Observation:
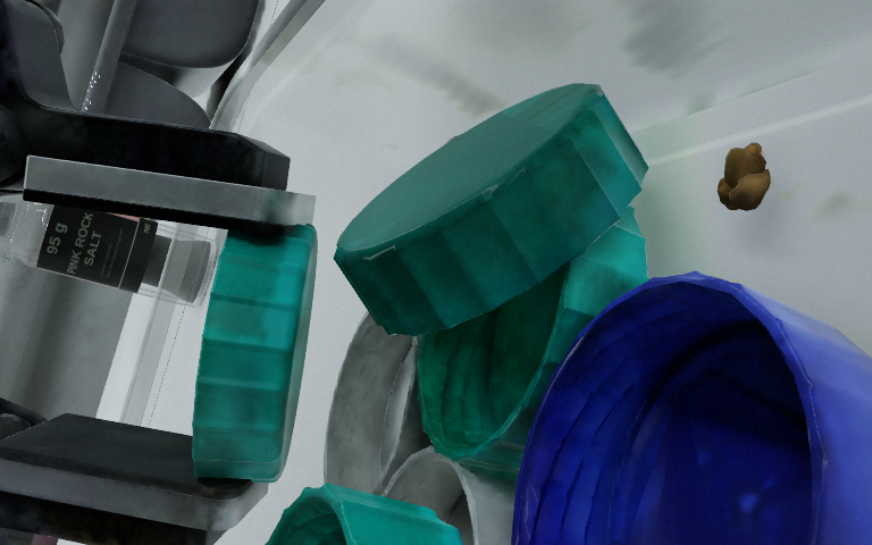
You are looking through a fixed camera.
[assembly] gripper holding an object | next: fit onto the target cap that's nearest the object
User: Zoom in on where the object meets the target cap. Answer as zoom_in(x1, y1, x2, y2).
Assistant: zoom_in(100, 65, 580, 545)
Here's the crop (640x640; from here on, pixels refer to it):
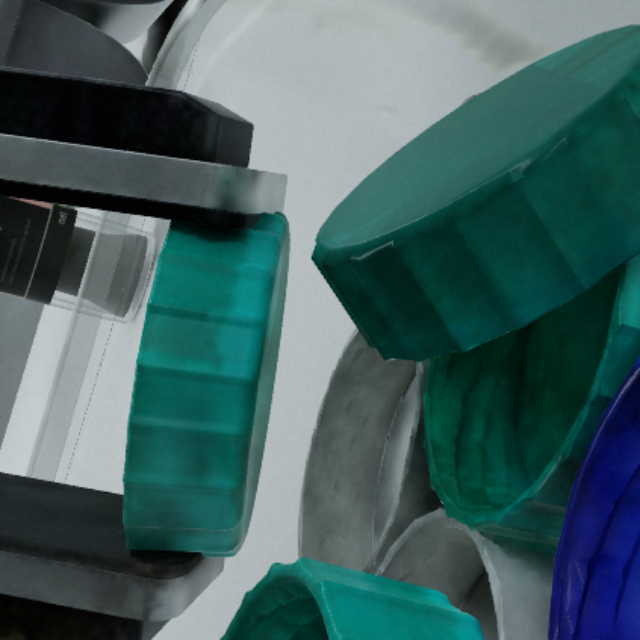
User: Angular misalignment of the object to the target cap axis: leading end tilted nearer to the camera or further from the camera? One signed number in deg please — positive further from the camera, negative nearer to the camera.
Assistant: -17
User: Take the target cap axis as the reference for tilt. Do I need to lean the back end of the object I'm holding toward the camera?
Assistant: Yes.
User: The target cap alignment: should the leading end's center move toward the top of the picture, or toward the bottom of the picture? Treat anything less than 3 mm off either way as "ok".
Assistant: down
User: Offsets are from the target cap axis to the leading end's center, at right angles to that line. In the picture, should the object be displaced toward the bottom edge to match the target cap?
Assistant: Yes
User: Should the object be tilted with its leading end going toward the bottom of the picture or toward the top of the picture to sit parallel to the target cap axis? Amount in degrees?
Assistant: down, 6°
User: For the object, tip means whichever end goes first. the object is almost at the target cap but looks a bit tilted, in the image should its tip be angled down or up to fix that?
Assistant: its tip should be angled down.
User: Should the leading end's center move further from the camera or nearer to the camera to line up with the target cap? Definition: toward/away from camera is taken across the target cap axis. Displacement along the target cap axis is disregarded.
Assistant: further
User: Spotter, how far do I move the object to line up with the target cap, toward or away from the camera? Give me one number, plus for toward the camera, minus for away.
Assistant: -8.4 mm
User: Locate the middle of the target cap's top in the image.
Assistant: (353, 447)
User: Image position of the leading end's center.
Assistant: (267, 383)
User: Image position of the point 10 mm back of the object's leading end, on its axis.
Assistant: (181, 372)
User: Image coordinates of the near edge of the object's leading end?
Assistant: (257, 384)
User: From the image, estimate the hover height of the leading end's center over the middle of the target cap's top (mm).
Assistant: 14.9 mm
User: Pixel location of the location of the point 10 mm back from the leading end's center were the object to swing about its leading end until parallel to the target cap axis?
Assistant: (183, 362)
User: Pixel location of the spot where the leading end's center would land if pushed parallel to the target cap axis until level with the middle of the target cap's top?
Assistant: (385, 412)
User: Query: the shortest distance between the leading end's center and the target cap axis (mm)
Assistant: 9.8 mm
